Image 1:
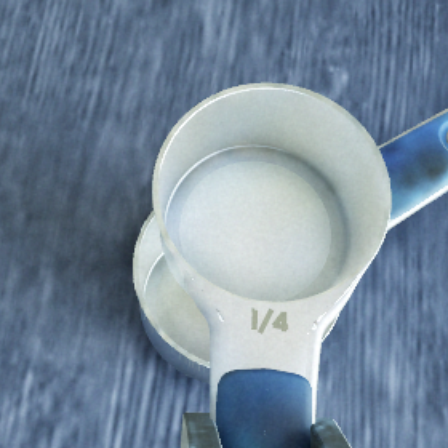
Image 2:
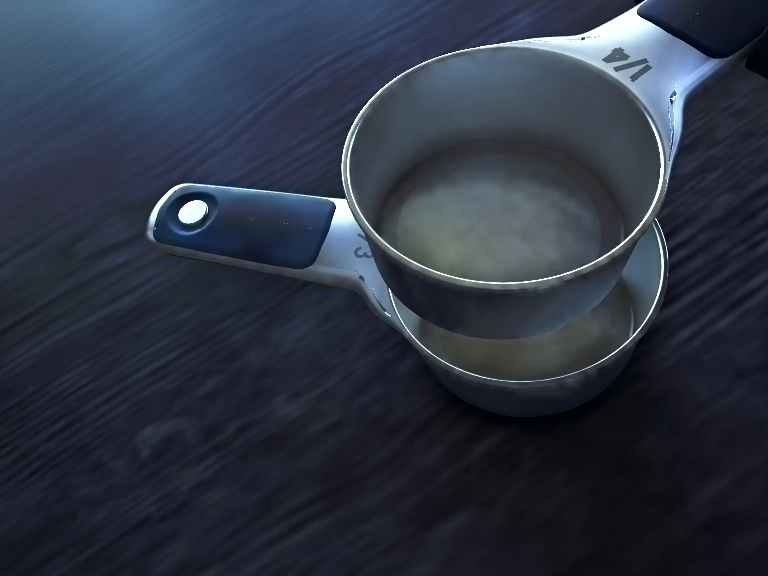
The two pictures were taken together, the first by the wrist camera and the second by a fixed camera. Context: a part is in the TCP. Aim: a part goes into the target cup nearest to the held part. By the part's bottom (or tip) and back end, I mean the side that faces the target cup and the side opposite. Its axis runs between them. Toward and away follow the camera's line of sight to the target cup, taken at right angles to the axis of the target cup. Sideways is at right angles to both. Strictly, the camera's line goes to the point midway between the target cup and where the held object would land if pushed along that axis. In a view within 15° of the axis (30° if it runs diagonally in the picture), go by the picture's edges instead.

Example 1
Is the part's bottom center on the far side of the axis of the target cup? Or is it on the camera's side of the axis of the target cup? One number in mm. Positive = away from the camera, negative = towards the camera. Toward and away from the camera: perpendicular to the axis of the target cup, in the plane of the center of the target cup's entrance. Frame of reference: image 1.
5.0

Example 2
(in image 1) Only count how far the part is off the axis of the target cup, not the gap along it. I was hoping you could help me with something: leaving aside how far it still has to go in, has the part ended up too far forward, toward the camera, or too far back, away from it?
back

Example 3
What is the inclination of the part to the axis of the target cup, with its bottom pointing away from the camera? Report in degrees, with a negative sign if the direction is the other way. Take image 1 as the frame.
5

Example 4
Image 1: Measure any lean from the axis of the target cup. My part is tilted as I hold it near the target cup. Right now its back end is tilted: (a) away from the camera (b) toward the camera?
b
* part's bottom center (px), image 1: (254, 232)
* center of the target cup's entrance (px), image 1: (240, 270)
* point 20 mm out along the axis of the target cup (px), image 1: (256, 239)
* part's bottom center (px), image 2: (496, 231)
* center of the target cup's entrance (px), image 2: (519, 257)
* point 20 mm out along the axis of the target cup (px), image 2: (515, 204)
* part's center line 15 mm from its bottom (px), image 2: (498, 186)
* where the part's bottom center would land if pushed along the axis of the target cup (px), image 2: (500, 267)
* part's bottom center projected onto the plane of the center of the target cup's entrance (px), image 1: (243, 255)
